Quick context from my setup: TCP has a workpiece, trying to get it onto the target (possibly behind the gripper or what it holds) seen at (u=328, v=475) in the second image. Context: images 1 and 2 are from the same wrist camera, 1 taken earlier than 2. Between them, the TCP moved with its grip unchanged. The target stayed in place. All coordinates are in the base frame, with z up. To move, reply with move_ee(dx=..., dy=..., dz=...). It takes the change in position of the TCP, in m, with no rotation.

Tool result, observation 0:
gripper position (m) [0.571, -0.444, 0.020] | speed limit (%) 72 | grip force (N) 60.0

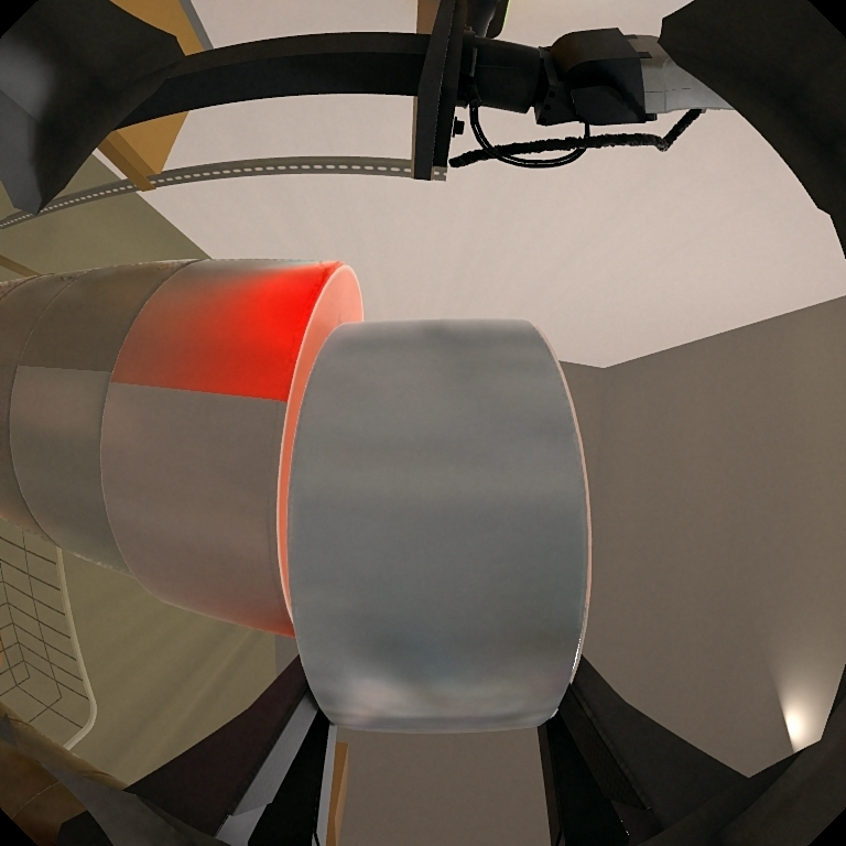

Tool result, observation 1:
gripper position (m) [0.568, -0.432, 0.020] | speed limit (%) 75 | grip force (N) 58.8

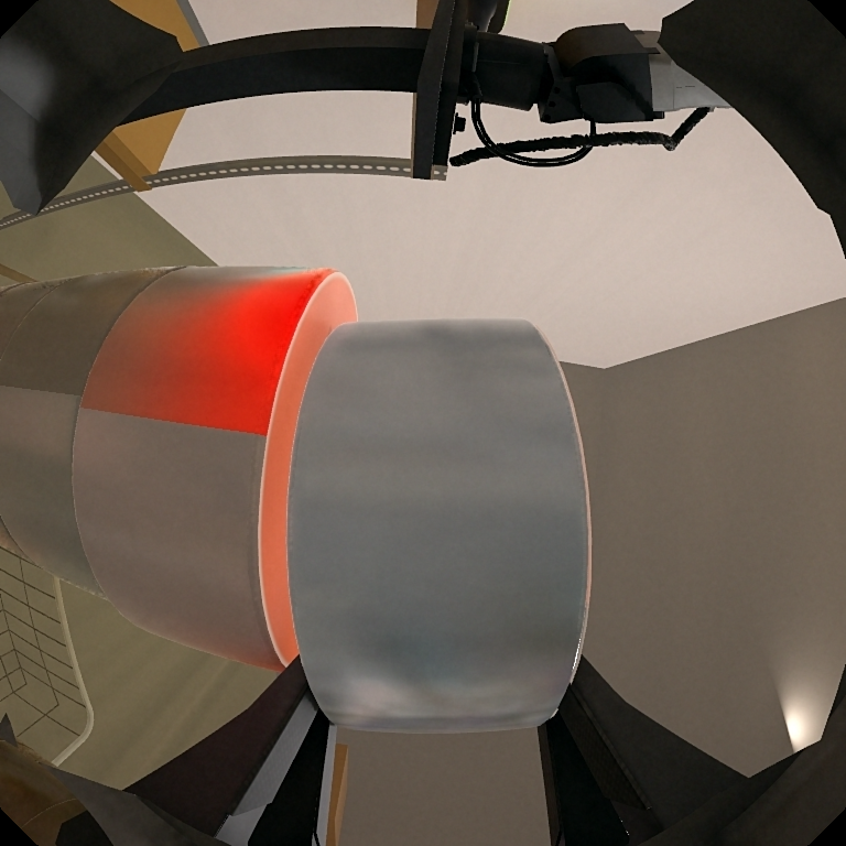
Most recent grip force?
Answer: 58.8 N

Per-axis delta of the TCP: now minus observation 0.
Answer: [-0.003, 0.012, 0.000]
